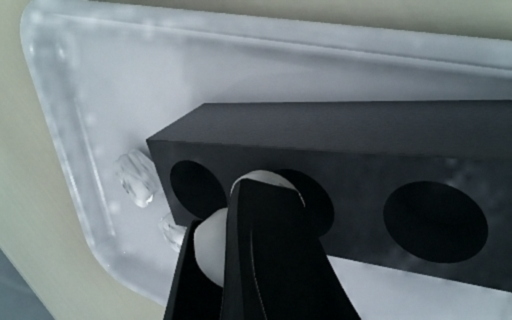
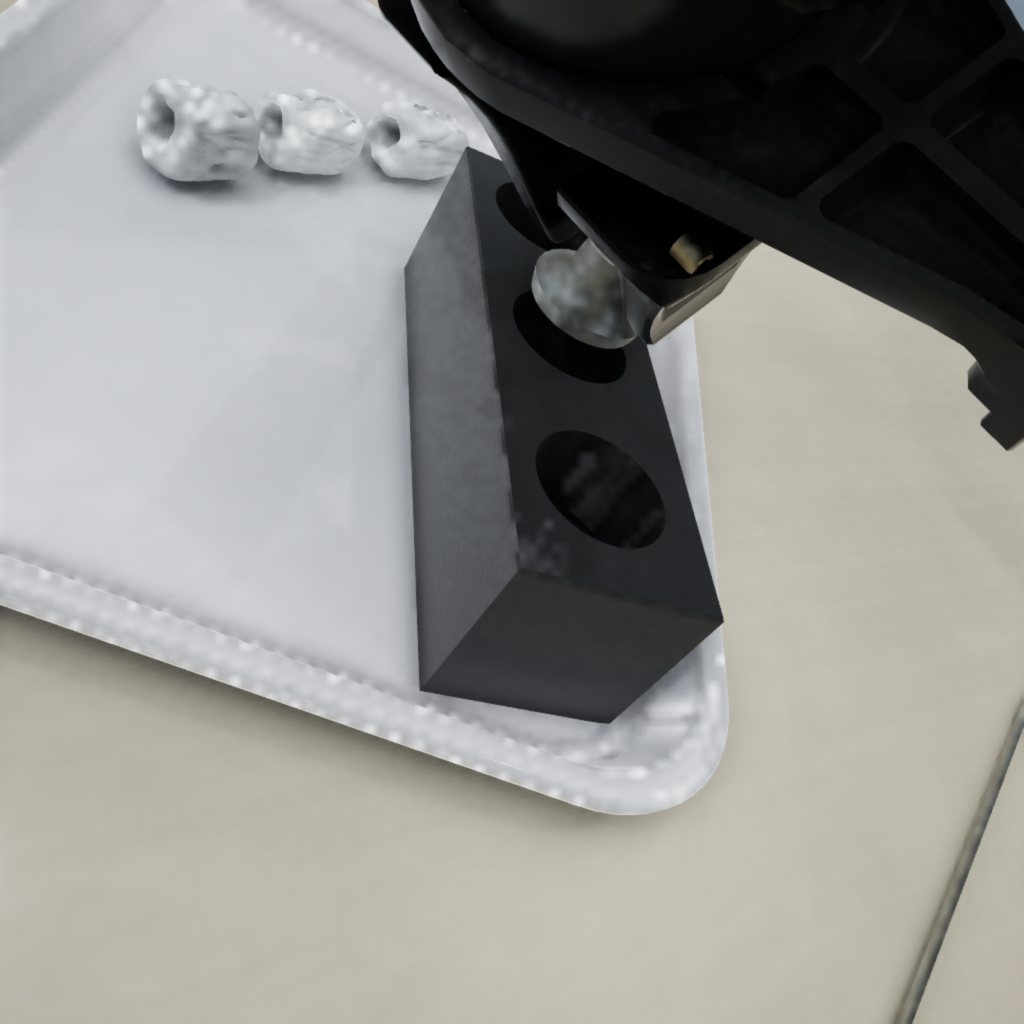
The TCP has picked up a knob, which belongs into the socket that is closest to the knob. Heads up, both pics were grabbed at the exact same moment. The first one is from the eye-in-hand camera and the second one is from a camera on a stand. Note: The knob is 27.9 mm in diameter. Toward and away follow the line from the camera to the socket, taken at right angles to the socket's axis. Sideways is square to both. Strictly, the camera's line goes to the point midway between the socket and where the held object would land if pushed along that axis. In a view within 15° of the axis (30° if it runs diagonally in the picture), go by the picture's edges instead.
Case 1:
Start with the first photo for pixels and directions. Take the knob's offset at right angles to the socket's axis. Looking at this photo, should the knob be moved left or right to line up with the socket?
It should be moved right.

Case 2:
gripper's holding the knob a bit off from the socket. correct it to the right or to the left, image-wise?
to the right

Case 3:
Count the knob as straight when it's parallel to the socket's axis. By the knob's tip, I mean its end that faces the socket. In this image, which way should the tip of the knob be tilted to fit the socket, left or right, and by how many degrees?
Right, 3 degrees

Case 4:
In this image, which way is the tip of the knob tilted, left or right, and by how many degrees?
Left, 3 degrees

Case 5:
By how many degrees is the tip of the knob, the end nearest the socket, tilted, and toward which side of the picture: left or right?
3° to the left
